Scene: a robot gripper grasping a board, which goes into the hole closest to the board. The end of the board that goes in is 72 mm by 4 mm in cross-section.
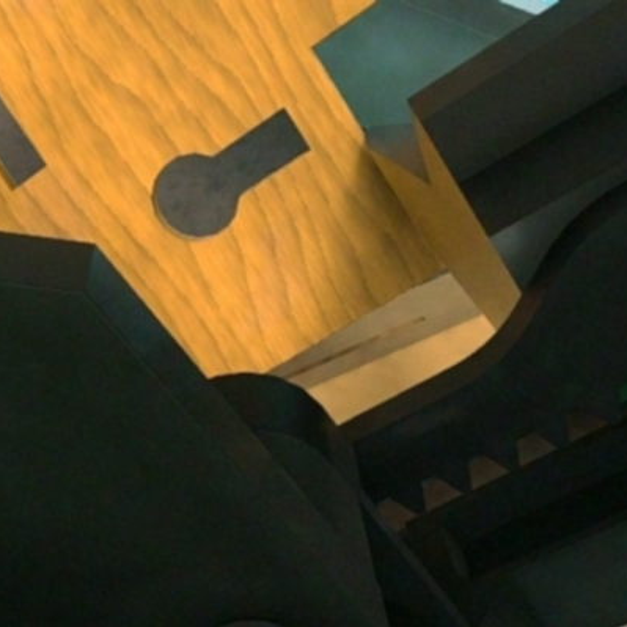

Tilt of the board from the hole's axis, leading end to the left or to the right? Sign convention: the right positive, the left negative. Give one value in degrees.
9

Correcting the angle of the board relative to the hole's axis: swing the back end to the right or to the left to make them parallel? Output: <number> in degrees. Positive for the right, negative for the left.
9

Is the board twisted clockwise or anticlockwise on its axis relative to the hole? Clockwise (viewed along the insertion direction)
Clockwise

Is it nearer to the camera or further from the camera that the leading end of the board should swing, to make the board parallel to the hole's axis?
Nearer

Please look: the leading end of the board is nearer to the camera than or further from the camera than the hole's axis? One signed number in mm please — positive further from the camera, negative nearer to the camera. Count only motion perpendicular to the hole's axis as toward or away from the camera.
-32.0
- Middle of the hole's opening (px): [260, 388]
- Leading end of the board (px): [259, 373]
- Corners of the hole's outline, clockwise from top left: [110, 450], [422, 315], [426, 319], [107, 457]
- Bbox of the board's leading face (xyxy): [99, 264, 445, 469]
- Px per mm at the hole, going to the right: 4.7
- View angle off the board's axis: 77 degrees
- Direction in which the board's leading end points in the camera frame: [0.56, 0.81, 0.17]
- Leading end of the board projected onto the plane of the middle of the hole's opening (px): [282, 422]
